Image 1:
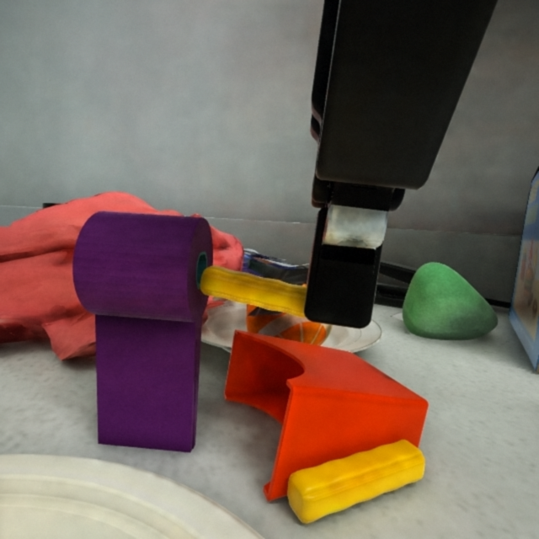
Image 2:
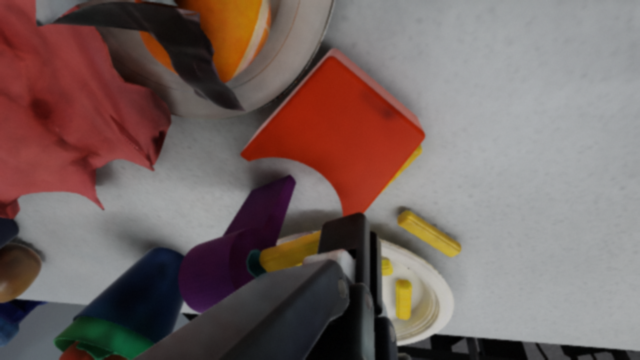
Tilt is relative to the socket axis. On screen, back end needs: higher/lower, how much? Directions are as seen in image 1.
Higher, 9.0°
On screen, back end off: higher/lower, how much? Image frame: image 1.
Lower, 9.0°
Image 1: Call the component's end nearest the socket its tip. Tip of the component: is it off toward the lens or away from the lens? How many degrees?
Away from the lens, 2.0°
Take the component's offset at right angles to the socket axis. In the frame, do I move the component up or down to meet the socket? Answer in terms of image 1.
up
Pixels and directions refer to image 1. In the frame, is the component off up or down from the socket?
down
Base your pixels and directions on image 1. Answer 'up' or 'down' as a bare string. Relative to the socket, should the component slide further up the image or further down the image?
up
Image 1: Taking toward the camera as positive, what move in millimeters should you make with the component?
-2 mm
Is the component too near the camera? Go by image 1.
Yes
